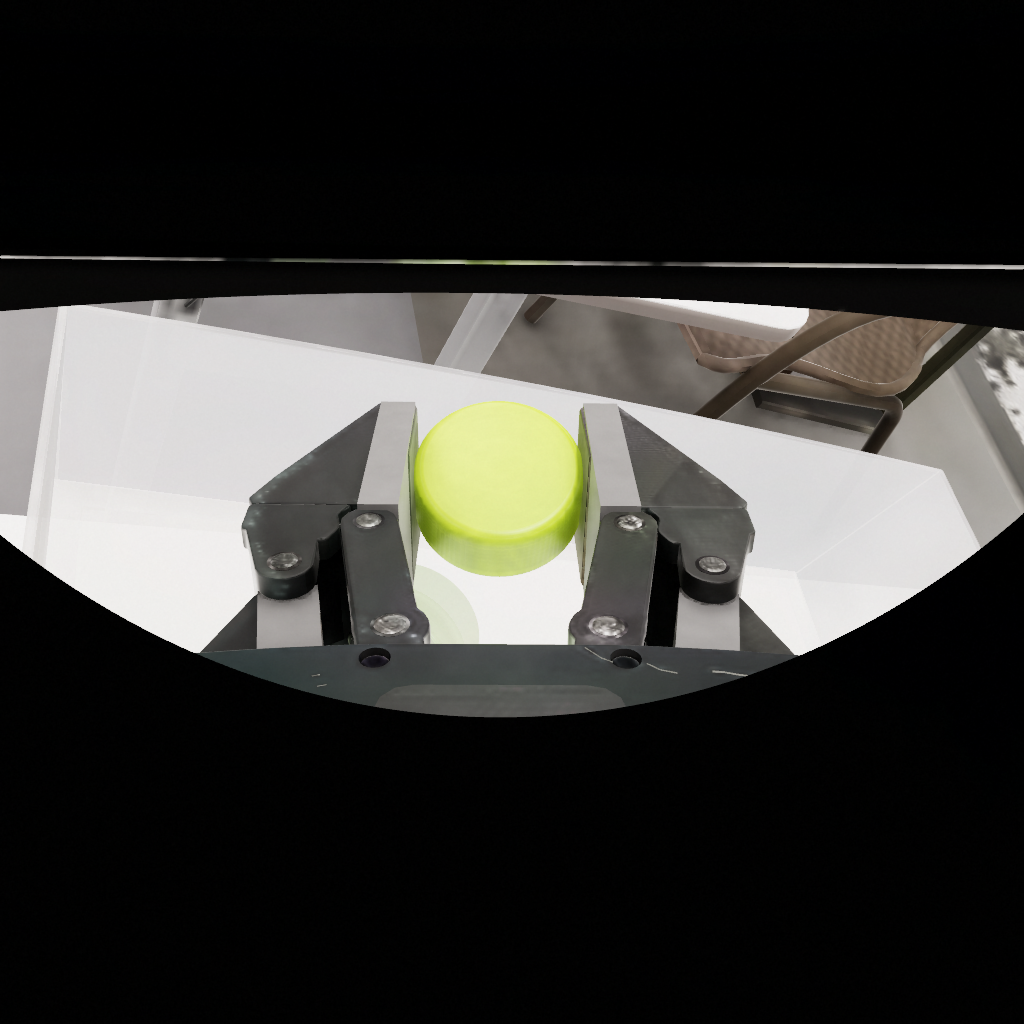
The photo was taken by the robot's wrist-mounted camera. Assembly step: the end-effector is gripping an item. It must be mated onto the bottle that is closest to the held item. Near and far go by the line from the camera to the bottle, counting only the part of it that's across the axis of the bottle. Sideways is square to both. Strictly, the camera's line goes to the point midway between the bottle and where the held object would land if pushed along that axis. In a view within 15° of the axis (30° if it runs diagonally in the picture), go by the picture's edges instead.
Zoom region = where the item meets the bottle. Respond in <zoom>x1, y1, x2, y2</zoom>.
<zoom>280, 420, 630, 770</zoom>
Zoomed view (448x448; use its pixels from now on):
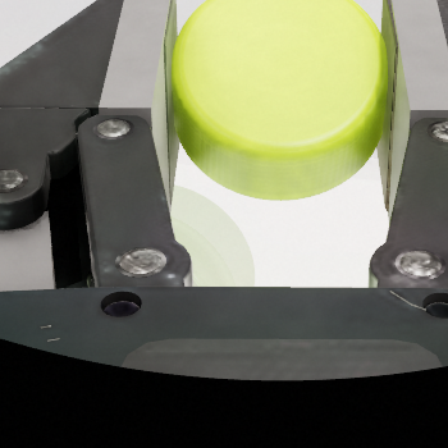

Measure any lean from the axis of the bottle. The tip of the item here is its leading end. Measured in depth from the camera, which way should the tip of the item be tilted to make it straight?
Toward the camera

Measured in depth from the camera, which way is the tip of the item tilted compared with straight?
Away from the camera

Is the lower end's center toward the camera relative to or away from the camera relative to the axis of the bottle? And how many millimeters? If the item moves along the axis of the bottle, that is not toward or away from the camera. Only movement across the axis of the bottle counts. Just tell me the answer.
away, 16 mm

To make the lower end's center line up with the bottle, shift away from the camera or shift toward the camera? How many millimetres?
toward, 16 mm

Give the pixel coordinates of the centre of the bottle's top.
(173, 258)

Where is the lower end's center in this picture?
(279, 106)

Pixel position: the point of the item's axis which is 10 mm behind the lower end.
(280, 67)

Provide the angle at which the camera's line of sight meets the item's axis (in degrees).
32°

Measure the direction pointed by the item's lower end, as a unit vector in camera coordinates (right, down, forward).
[-0.02, 0.52, 0.86]

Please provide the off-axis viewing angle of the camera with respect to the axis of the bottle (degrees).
36°

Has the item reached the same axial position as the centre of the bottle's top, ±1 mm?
no

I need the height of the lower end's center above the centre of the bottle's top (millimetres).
21 mm

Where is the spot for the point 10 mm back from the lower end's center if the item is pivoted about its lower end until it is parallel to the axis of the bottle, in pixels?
(309, 64)
